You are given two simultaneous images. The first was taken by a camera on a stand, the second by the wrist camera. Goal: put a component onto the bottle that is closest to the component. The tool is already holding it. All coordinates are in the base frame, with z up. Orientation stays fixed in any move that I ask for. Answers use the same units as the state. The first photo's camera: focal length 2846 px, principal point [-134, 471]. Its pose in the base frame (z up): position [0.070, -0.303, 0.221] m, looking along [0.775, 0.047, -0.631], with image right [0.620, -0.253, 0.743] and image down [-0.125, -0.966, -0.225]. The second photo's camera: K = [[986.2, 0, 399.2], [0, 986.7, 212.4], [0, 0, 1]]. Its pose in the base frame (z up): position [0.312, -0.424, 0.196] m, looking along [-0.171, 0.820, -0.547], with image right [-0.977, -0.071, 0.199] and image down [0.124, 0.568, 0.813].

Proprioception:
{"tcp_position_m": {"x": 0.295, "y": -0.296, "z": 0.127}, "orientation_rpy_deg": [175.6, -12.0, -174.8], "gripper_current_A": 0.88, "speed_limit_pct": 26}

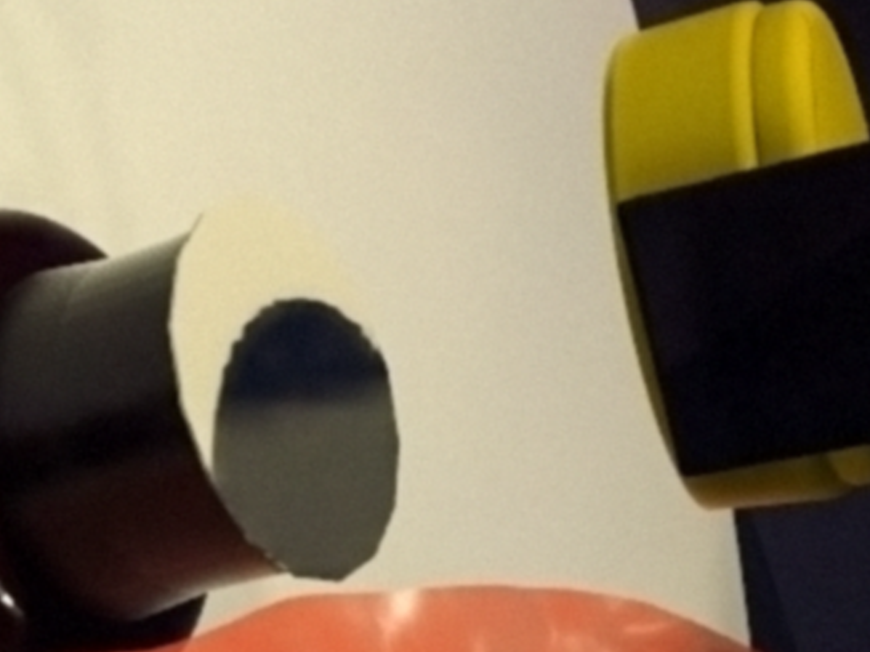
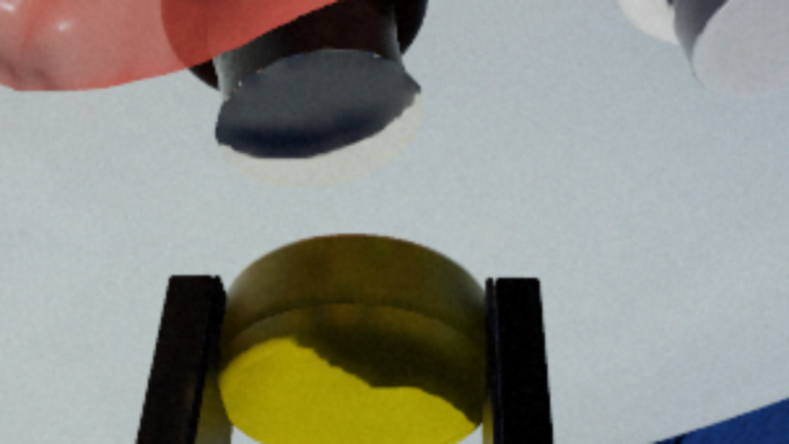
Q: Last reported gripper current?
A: 0.88 A

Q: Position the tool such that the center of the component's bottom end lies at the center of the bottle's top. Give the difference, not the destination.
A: {"x": 0.000, "y": 0.000, "z": -0.037}
